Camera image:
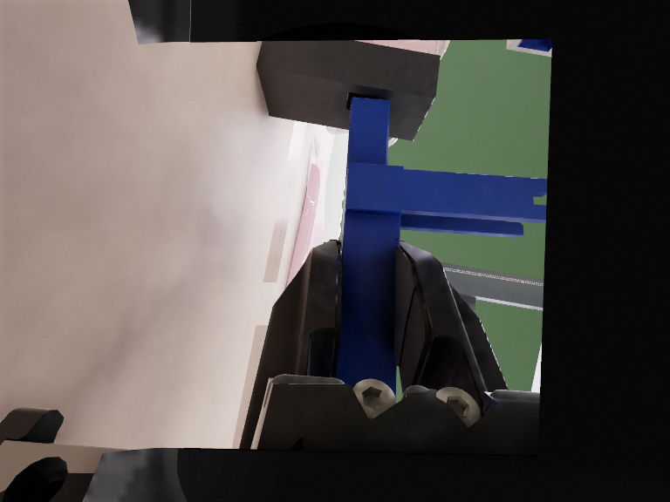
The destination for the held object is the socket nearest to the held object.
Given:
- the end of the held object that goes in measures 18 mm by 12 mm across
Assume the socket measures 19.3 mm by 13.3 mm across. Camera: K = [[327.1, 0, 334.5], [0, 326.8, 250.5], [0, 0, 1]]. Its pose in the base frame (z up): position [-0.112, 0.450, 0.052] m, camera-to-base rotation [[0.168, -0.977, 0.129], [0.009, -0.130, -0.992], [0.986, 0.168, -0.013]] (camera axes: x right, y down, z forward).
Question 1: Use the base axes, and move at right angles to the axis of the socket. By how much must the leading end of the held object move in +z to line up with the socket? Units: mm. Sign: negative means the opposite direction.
-1.7
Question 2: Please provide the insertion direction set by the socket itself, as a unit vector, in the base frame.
[1.00, -0.08, 0.00]
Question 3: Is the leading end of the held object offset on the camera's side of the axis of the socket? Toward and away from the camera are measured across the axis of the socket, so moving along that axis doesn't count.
yes
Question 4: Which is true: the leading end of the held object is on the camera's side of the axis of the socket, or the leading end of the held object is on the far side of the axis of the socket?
camera's side
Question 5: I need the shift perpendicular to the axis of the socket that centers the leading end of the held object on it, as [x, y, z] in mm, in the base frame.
[-0.3, -4.2, -1.7]
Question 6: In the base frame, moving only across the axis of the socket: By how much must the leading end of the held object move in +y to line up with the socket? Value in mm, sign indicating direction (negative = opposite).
-4.2
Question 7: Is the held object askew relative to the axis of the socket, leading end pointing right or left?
left
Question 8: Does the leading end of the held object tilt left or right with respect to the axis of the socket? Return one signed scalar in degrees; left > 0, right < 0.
+6
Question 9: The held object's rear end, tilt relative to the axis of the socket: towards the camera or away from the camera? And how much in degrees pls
1° towards
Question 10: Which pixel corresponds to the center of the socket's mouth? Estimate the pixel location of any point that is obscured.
(366, 104)
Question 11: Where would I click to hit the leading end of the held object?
(369, 105)
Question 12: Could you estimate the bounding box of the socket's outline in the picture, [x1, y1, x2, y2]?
[345, 91, 388, 115]
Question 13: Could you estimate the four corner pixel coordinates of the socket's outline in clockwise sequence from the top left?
(347, 91), (388, 98), (382, 115), (345, 109)
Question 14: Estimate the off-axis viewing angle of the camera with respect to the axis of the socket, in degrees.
53
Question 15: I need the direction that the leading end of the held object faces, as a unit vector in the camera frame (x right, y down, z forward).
[0.07, -0.97, 0.23]
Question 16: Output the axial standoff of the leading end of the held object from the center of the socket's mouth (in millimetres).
3.5
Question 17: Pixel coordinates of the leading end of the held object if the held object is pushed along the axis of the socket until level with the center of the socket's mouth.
(370, 99)
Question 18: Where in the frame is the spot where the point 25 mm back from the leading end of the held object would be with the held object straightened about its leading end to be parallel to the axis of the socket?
(361, 152)
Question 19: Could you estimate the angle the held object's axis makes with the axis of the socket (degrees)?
6
